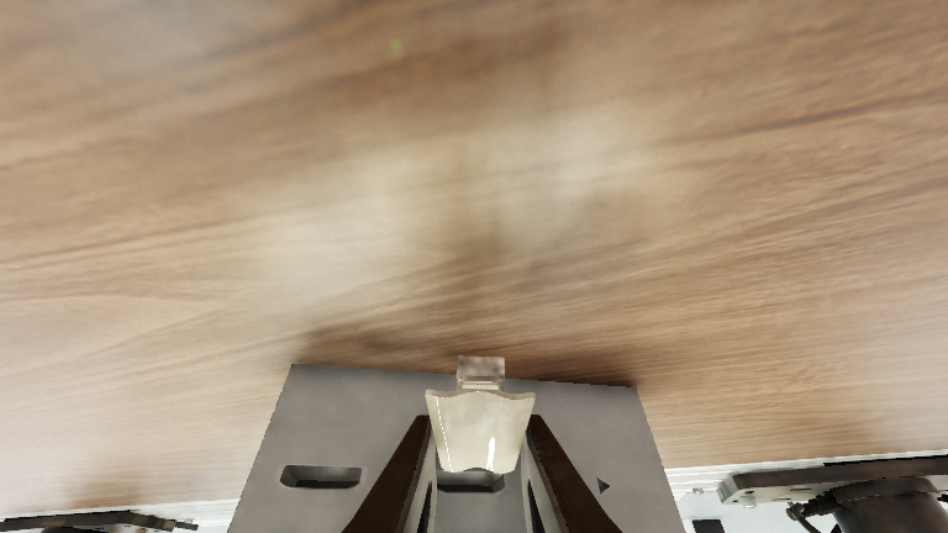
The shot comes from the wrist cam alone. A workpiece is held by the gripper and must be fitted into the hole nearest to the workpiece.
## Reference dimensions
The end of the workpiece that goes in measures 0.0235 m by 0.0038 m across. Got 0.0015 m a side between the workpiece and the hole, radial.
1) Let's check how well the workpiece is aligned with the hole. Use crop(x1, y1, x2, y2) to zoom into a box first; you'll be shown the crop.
crop(390, 263, 660, 533)
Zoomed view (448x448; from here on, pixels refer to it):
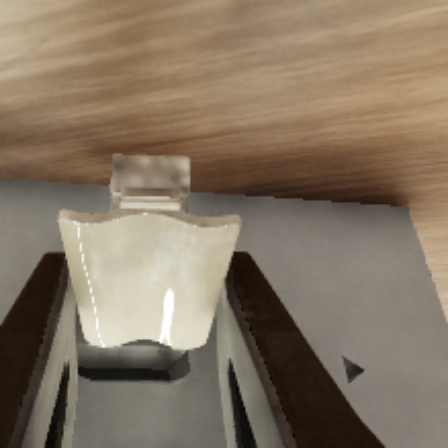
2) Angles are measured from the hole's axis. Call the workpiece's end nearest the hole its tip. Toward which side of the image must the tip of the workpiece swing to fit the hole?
Left
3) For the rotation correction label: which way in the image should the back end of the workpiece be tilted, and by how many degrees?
Right, 9°
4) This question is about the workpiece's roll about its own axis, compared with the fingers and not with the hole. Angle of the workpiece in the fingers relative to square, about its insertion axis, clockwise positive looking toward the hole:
+2°
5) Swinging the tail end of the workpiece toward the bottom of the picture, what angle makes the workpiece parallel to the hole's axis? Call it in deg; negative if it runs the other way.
+1
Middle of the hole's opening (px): [131, 362]
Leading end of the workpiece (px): [145, 340]
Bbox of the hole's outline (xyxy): [70, 344, 189, 381]
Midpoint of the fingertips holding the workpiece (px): [146, 286]
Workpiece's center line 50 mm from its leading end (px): [149, 232]
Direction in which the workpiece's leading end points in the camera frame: [0.00, 0.71, 0.71]
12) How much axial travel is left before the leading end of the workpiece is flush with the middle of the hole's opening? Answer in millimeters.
Hard to tell from nearly end-on: about 12 to 28 mm. A side view would settle it.
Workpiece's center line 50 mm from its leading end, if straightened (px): [209, 241]
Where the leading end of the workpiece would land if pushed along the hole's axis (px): [130, 363]
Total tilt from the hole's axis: 9°
